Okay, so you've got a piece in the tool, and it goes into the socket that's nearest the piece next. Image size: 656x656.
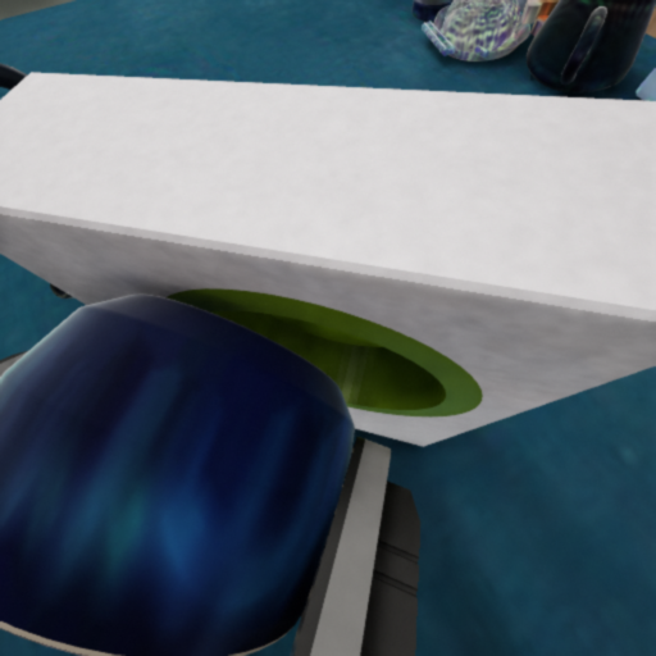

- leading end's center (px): (240, 354)
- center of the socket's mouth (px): (314, 372)
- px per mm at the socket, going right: 3.8
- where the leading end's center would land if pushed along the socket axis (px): (246, 341)
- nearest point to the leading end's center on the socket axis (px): (311, 385)
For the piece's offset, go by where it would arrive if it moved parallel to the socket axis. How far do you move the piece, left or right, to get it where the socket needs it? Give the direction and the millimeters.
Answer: 18.4 mm right
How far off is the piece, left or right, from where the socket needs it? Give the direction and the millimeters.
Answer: 18.4 mm left
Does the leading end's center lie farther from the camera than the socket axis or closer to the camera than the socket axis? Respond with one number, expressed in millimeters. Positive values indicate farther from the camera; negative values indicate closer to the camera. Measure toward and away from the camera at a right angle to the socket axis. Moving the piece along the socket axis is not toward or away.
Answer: -8.7
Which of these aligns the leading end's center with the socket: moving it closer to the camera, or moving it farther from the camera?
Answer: farther
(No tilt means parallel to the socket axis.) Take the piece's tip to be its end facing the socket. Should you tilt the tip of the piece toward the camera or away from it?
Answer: away
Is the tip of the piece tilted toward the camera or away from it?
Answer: toward
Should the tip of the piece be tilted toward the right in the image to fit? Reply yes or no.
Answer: no
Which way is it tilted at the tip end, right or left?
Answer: right
